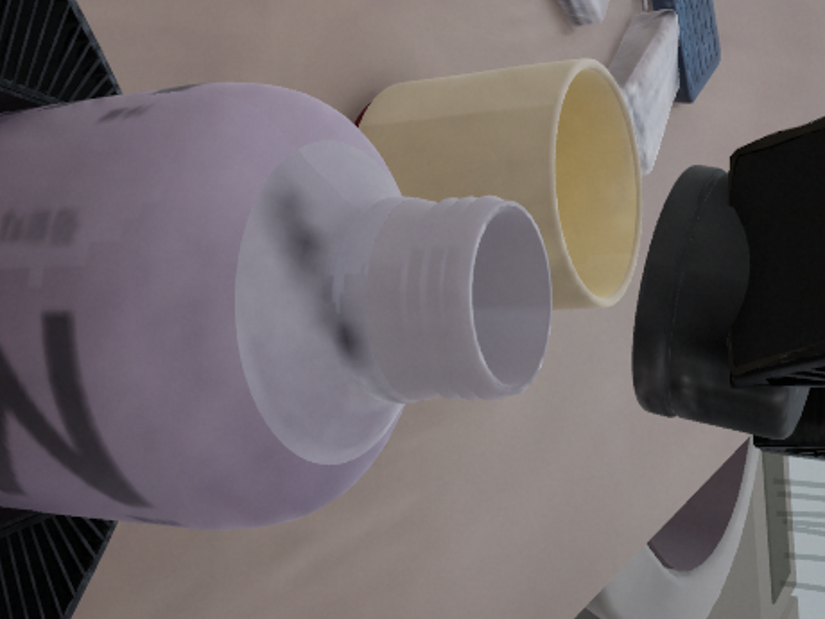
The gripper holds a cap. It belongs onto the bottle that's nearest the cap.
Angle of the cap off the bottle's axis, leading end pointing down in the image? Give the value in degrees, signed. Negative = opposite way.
-12.6

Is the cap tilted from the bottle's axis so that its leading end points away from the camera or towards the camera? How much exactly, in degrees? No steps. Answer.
Towards, 4.1 degrees

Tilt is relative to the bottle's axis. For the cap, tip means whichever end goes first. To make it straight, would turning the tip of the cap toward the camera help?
No

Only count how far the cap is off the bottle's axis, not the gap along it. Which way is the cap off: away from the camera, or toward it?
away

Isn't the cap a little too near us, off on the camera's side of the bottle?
No

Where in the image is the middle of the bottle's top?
(513, 297)

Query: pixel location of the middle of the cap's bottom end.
(671, 287)

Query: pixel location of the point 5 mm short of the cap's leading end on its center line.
(711, 295)

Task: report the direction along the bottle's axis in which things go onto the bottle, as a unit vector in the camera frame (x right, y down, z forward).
[-0.88, 0.05, 0.47]

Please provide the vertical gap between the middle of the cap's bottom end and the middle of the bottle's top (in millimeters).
17 mm

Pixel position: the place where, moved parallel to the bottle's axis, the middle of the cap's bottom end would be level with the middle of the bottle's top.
(541, 289)

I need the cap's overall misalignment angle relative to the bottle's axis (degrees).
13.2 degrees
